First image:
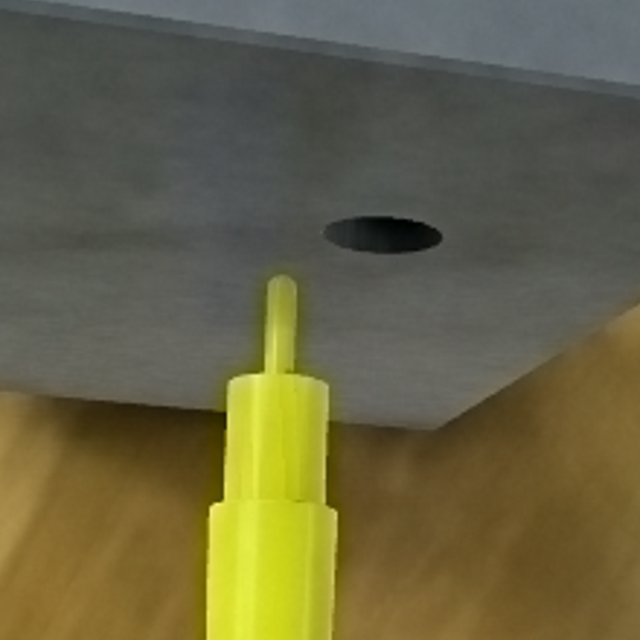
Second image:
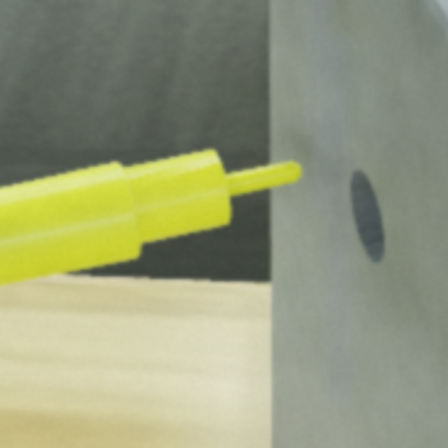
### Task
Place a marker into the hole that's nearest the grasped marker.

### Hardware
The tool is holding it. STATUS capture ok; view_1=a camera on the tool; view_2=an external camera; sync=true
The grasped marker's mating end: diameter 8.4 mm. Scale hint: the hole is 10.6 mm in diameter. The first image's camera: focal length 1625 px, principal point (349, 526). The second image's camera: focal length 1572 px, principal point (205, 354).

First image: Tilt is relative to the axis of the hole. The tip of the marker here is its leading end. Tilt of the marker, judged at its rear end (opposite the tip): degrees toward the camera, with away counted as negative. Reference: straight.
1.6°

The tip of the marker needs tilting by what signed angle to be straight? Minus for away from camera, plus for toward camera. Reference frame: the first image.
+1.6°

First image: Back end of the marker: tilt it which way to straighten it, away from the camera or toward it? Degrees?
Away from the camera, 1.6°

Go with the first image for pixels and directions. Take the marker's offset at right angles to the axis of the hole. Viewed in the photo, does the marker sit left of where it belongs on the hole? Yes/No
Yes

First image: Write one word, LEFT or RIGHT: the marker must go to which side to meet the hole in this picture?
RIGHT

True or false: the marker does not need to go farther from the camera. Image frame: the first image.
False

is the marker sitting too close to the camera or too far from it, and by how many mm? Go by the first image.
too close to the camera, 2.4 mm
